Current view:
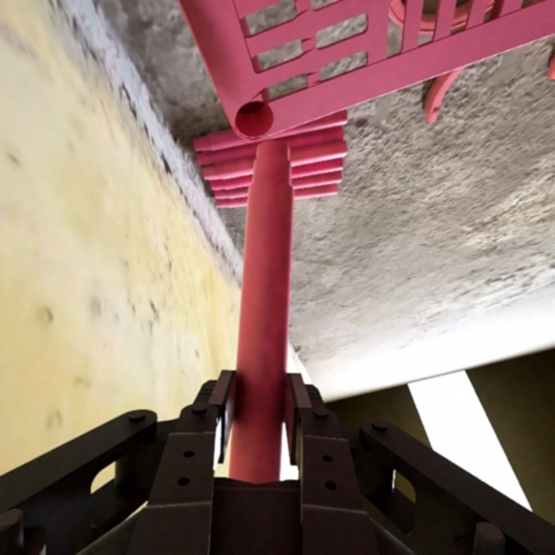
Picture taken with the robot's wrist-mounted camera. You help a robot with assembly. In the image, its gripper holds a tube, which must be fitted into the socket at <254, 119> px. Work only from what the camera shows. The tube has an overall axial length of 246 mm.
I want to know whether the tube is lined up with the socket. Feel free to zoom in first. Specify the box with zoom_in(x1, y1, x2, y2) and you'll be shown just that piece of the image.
zoom_in(190, 40, 410, 260)
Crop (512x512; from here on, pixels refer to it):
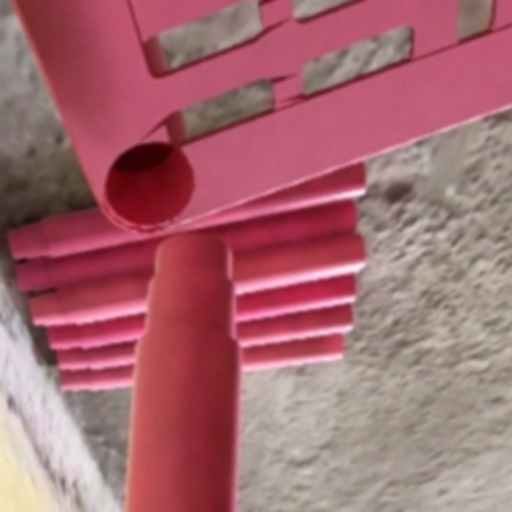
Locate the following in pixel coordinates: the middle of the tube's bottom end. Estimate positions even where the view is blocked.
[194, 255]
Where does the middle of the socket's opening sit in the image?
[150, 185]
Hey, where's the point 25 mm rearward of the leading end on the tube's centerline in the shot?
[189, 353]
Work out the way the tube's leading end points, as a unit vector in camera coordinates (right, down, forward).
[0.05, -0.98, 0.20]
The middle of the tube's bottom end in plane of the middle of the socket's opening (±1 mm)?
No
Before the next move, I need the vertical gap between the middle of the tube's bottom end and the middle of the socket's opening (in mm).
14.9
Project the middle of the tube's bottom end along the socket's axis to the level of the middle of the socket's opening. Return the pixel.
[183, 216]
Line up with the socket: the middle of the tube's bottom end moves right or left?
Left
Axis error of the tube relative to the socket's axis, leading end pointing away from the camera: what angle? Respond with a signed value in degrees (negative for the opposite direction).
-16
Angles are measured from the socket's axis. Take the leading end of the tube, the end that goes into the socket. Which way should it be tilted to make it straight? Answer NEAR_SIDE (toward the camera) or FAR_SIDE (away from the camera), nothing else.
FAR_SIDE
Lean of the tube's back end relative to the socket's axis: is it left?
Yes
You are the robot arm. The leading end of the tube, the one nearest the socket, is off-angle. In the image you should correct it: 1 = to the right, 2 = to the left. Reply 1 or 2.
2
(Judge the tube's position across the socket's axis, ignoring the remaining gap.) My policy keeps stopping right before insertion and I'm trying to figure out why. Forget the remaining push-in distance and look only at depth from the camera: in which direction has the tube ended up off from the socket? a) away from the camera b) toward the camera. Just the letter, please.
a
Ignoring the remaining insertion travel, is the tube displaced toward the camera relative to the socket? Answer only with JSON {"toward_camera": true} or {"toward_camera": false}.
{"toward_camera": false}
